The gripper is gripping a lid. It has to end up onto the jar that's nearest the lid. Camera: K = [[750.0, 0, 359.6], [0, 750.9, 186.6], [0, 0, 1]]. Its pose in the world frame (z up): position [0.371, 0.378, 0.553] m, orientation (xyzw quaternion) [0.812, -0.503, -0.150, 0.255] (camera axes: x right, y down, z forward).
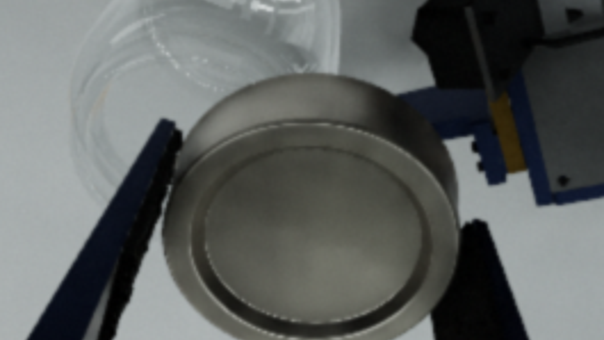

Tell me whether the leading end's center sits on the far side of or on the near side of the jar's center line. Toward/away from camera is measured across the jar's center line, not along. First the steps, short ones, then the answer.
Leading end at [315, 202], jar at [189, 161]
Gap along the axis ≈ 6.1 mm
Pushed straight on, it lands at [316, 189]
Its miss has a component of 4.4 px to the far side
Scale that way ≈ 3.16 px/mm
Offset = 4.4 / 3.16 = 1.4 mm
=> Far side

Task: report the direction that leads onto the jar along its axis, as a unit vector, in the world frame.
[0.00, 0.00, -1.00]

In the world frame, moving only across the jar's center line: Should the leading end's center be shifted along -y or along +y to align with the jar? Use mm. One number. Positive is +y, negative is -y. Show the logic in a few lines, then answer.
Move right ≈ -33.9 mm, along [0.23, -0.97, 0.00]
Move to the far side ≈ -1.4 mm, along [-0.97, -0.23, 0.00]
y: -33.9 × -0.97 + -1.4 × -0.23 = 33.2 mm
=> 33.2

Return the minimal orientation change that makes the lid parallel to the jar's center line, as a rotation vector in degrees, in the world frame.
[1, -1, 0]

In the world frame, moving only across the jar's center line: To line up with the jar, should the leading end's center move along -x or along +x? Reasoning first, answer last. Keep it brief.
Move right ≈ -33.9 mm, along [0.23, -0.97, 0.00]
Move to the far side ≈ -1.4 mm, along [-0.97, -0.23, 0.00]
x: -33.9 × 0.23 + -1.4 × -0.97 = -6.4 mm
=> -x

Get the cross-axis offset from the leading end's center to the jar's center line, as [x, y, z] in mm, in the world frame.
[-6.4, 33.3, 0.0]
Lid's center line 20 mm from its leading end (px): [312, 250]
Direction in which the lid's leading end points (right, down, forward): [-0.01, -0.54, 0.84]
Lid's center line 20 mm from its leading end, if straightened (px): [312, 252]
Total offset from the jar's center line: 33.9 mm
